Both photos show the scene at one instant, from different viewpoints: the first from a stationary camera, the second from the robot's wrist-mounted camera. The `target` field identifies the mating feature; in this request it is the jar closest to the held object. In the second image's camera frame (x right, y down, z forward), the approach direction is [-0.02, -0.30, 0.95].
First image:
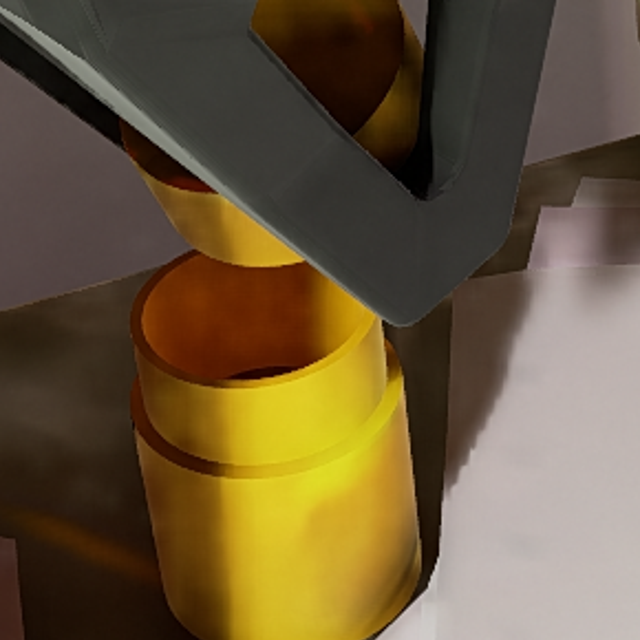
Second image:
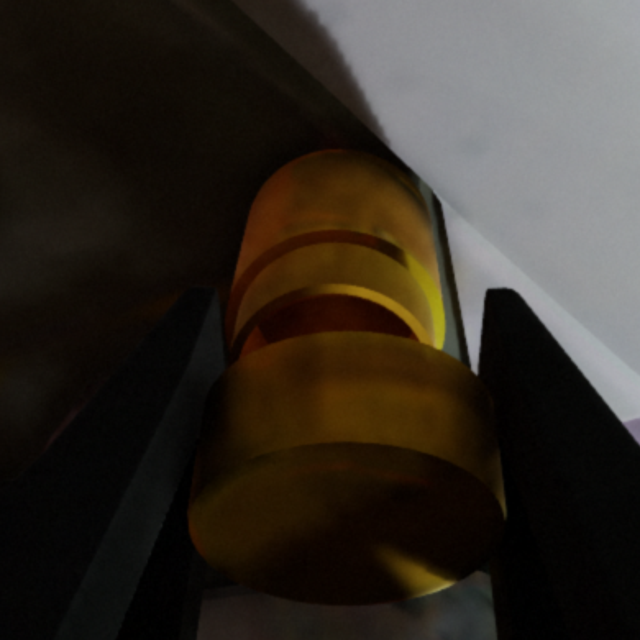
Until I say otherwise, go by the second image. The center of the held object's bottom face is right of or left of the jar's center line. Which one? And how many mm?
right, 1.9 mm
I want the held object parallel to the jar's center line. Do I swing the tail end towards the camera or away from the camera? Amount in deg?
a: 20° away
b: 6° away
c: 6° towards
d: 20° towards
d
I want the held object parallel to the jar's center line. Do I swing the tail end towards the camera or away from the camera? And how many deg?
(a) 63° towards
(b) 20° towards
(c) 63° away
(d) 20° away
b
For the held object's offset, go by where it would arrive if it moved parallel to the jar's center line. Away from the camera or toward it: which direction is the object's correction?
Away from the camera.
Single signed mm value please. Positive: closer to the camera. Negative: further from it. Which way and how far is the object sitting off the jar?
6.7
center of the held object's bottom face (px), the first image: (300, 145)
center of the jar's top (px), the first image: (253, 308)
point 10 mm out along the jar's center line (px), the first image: (241, 226)
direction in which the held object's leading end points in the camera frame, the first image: [0.41, 0.56, 0.72]
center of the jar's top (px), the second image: (333, 378)
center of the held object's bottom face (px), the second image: (349, 423)
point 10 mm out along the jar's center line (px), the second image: (330, 435)
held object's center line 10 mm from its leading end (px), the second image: (347, 522)
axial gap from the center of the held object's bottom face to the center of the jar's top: 16.8 mm
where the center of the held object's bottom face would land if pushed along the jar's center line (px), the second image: (351, 327)
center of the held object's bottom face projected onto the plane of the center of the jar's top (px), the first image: (318, 285)
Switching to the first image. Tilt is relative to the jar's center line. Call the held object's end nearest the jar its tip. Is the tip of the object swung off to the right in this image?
Yes.
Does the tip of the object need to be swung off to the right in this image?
No.
